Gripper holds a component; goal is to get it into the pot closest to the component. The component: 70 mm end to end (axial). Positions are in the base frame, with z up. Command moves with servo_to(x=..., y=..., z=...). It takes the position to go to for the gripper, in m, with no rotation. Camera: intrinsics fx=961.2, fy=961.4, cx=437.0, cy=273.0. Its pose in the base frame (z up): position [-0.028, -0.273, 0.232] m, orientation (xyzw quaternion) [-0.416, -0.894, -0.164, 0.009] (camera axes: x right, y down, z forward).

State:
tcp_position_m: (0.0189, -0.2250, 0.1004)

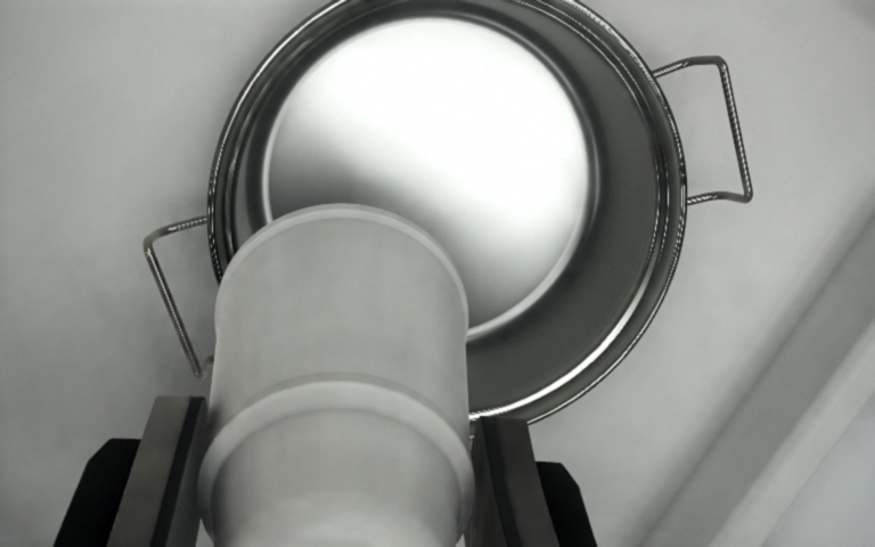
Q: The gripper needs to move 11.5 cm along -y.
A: servo_to(x=0.0189, y=-0.3400, z=0.1004)

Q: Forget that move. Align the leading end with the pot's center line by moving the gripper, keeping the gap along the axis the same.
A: servo_to(x=-0.0062, y=-0.2143, z=0.1004)
